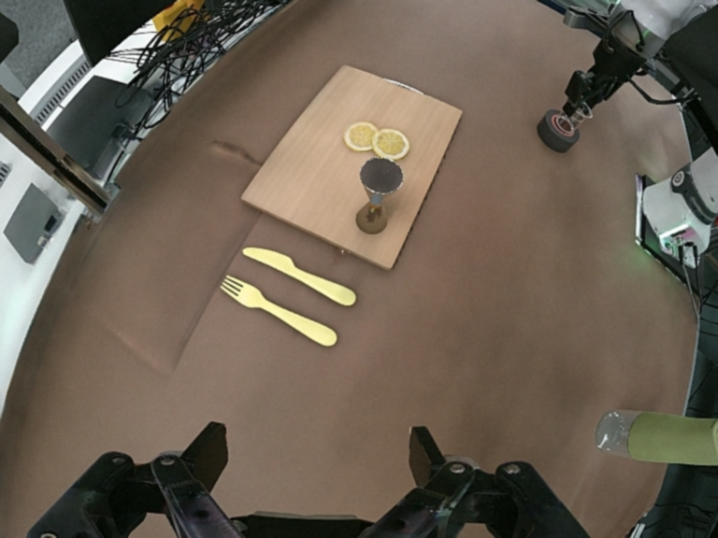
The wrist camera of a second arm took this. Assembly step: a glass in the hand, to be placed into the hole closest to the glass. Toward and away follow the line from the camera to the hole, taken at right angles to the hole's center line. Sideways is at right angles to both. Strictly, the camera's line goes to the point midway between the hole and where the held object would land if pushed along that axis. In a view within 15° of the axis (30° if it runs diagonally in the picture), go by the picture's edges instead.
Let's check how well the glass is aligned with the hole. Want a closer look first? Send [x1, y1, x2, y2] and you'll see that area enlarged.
[520, 70, 620, 170]
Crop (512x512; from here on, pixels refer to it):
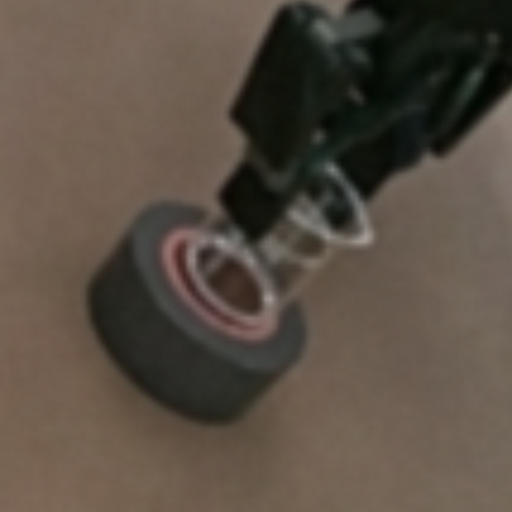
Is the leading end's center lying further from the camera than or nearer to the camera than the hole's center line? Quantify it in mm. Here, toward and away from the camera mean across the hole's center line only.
Unclear from this view: somewhere between 6.0 mm nearer and 9.0 mm further. I'd look again from closer, or from another side.
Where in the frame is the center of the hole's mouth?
(222, 282)
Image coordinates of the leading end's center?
(227, 283)
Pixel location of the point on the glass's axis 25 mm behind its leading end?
(261, 244)
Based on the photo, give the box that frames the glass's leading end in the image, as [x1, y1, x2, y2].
[184, 241, 269, 326]
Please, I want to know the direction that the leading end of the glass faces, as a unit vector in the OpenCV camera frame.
[-0.06, 0.26, 0.96]
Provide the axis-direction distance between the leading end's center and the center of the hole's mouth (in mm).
2.3
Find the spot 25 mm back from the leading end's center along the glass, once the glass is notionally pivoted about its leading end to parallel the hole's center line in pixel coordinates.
(260, 243)
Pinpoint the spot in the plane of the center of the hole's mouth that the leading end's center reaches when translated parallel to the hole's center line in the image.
(224, 286)
